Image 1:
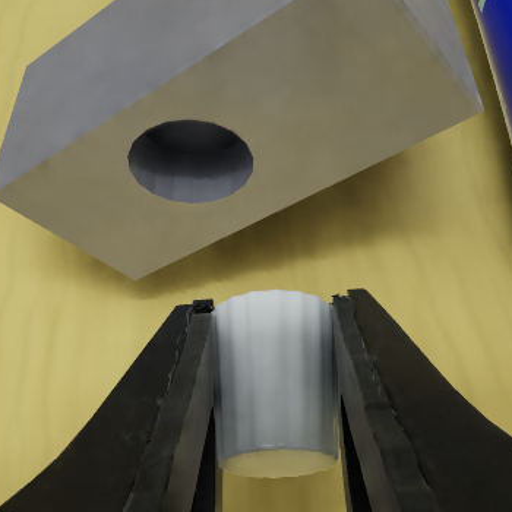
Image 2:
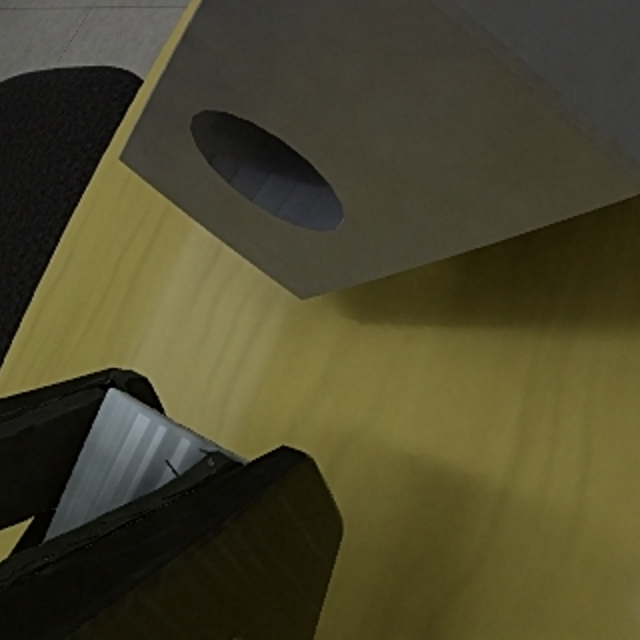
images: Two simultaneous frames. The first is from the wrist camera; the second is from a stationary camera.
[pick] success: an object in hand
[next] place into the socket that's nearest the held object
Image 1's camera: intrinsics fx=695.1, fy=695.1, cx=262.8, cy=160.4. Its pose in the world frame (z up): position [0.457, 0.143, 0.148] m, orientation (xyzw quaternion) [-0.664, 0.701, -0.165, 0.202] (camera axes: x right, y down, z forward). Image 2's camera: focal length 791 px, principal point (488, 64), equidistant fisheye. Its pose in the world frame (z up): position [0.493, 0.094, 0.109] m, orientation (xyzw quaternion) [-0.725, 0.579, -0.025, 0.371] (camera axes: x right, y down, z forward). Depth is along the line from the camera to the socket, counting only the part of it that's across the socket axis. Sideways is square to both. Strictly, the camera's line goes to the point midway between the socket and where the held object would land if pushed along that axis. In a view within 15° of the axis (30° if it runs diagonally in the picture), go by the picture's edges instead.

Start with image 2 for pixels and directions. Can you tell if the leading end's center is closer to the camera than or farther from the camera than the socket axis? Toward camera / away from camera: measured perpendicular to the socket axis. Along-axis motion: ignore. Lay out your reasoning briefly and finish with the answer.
Image 2: leading end at (196, 433), socket at (264, 174)
Image 1: leading end at (271, 315), socket at (191, 164)
Let g be the gap along the axis, d the offset away from image 2's camera, and s the offset to the right in image 2
s ≈ 8.4 mm
In image 2 it looks 23.3 mm out along the axis: 0.93 g + 0.37 d - 0.02 s = 23.3
In image 1 it looks 12.3 mm across the axis (right is positive): -0.6 d + 0.8 s = 12.3
Solving: g = 28.9 mm, d = -9.3 mm
=> closer

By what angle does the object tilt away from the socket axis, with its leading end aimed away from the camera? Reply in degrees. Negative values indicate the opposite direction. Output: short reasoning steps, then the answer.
If it were straight, the object would be seen about 87° from end-on
It's seen about 90° from end-on
Its back end leans 90 - 87 = 3° farther from the camera, so its leading end points closer to the camera
=> -3

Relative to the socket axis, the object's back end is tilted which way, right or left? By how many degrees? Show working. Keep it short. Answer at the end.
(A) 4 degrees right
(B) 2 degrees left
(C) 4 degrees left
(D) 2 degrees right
Leading end at (196, 433)
10 mm back along its center line: (148, 526)
If it were straight, that would be at (141, 523)
The difference has a component of 8.1 px right
At about 11.48 px/mm, that's 8.1 / 11.48 = 0.7 mm
Its back end leans asin(0.7 / 10) = 4° that way, so its leading end points left
=> A
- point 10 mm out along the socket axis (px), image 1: (188, 212)
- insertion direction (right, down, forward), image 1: [-0.02, -0.74, 0.67]
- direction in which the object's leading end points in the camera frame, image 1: [-0.03, -0.80, 0.60]
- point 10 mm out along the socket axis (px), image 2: (216, 243)
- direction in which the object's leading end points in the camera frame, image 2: [0.37, -0.75, 0.55]
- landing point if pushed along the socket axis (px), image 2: (347, 190)
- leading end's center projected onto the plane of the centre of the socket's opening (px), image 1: (266, 159)
